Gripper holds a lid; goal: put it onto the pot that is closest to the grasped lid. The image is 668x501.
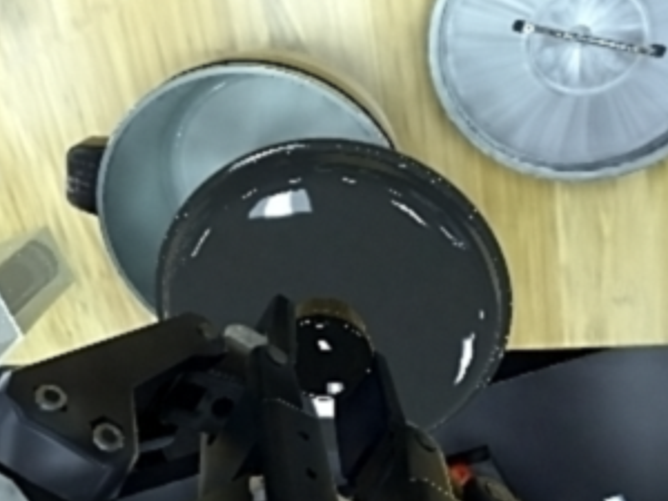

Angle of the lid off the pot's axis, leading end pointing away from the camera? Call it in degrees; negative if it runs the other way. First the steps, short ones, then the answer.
Leading end at (326, 306)
20 mm back along its center line: (324, 342)
If it were straight, that would be at (320, 344)
The difference has a component of 2.6 px towards the camera
At about 2.66 px/mm, that's 2.6 / 2.66 = 1.0 mm
Its back end leans asin(1.0 / 20) = 3° that way, so its leading end points away from the camera
Final answer: 3
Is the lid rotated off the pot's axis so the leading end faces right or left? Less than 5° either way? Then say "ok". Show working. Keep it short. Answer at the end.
Leading end at (326, 306)
20 mm back along its center line: (324, 342)
If it were straight, that would be at (320, 344)
The difference has a component of 3.0 px right
At about 3.26 px/mm, that's 3.0 / 3.26 = 0.9 mm
Its back end leans asin(0.9 / 20) = 3° that way, so its leading end points left
Final answer: ok
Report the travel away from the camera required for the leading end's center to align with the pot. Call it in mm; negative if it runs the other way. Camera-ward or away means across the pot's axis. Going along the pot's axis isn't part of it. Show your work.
Leading end at (326, 306), pot at (247, 225)
Gap along the axis ≈ 22.0 mm
Pushed straight on, it lands at (331, 272)
Its miss has a component of 19.0 px away from the camera
Scale that way ≈ 2.31 px/mm
Offset = 19.0 / 2.31 = 8.2 mm
Final answer: -8.2
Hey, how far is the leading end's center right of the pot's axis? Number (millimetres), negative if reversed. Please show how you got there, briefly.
Leading end at (326, 306), pot at (247, 225)
Gap along the axis ≈ 22.0 mm
Pushed straight on, it lands at (331, 272)
Its miss has a component of 94.6 px right
Scale that way ≈ 2.64 px/mm
Offset = 94.6 / 2.64 = 35.8 mm
Final answer: 35.8
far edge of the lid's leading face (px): (280, 441)
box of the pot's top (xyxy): [96, 65, 413, 361]
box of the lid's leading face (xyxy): [156, 137, 511, 450]
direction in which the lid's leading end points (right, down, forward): [0.13, -0.27, 0.95]
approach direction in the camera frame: [0.18, -0.30, 0.93]
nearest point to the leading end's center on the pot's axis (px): (233, 254)
